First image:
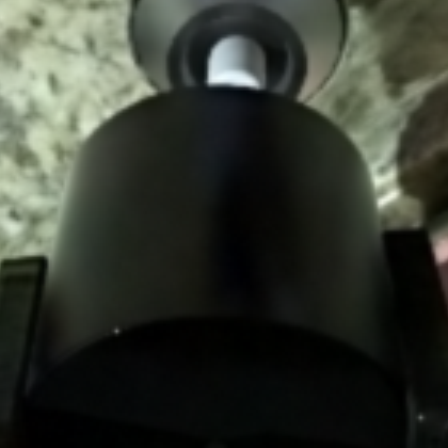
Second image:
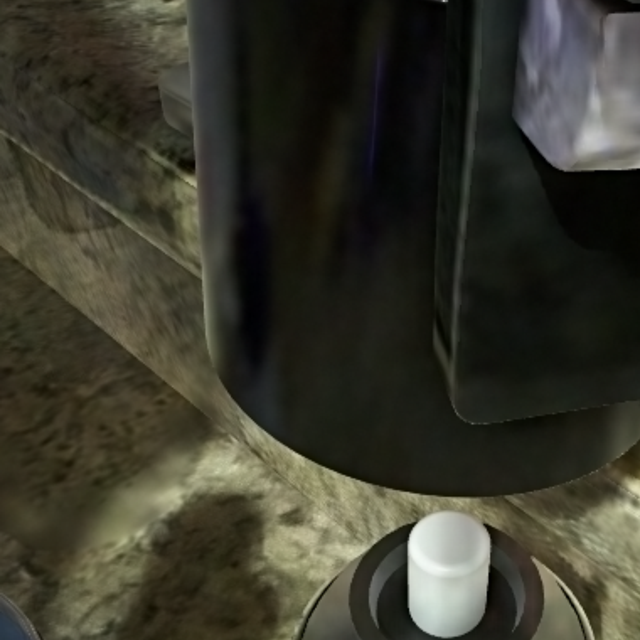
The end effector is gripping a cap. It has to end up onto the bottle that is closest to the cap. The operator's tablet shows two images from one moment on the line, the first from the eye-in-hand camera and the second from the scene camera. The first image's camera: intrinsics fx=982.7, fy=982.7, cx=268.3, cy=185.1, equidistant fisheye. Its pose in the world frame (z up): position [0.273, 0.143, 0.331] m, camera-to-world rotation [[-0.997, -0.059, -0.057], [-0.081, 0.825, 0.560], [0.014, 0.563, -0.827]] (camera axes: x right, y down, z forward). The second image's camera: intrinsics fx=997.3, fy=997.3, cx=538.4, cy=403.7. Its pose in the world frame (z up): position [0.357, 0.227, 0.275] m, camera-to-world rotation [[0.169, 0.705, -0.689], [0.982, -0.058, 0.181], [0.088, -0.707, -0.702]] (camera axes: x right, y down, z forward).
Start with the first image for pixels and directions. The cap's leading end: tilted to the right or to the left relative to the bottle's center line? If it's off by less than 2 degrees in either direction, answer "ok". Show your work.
Leading end at (219, 214)
30 mm back along its center line: (217, 353)
If it were straight, that would be at (213, 340)
The difference has a component of 4.6 px to the right
At about 7.11 px/mm, that's 4.6 / 7.11 = 0.6 mm
Its rear end leans asin(0.6 / 30) = 1° that way, so its leading end points to the left
=> ok

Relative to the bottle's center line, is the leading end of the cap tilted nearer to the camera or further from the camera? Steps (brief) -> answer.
Leading end at (219, 214)
30 mm back along its center line: (217, 353)
If it were straight, that would be at (213, 340)
The difference has a component of 13.8 px further from the camera
At about 5.12 px/mm, that's 13.8 / 5.12 = 2.7 mm
Its rear end leans asin(2.7 / 30) = 5° that way, so its leading end points nearer to the camera
=> nearer
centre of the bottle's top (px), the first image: (236, 98)
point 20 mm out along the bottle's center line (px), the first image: (234, 152)
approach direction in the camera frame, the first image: [-0.01, -0.56, 0.83]
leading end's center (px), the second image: (446, 326)
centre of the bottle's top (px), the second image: (449, 538)
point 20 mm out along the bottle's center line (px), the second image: (453, 443)
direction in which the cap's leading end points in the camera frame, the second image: [-0.17, 0.73, 0.67]
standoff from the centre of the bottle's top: 42.1 mm
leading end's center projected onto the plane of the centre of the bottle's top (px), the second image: (439, 551)
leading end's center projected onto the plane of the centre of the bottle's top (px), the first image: (225, 90)

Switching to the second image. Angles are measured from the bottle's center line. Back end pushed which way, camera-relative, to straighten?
Toward the camera.

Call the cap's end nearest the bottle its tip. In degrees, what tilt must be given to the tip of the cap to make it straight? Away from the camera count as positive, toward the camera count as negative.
+2°
